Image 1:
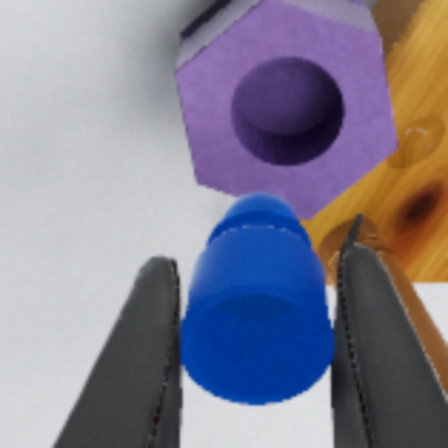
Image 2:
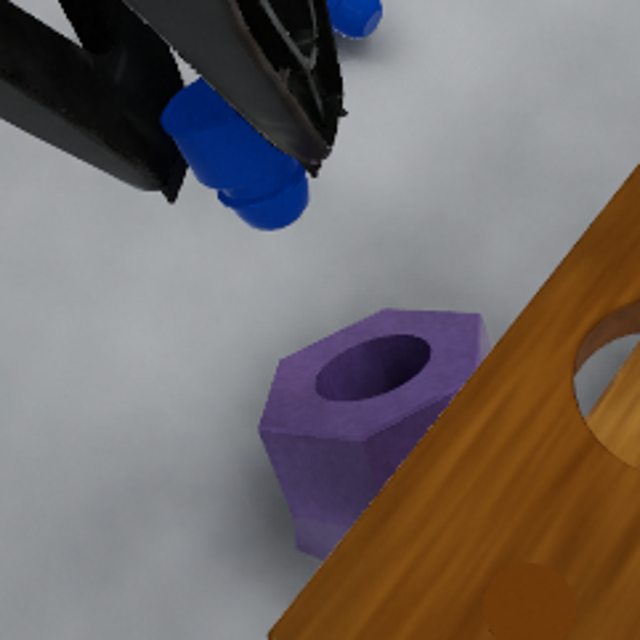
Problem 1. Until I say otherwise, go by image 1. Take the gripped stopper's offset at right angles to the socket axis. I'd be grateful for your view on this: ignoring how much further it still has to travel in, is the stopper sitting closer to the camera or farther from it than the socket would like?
farther

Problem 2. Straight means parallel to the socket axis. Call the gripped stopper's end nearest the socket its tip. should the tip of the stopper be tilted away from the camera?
yes

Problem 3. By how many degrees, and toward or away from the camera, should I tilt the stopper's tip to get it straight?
12 degrees, away from the camera.

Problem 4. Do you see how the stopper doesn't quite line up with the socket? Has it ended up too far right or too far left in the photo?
It's ended up too far left.
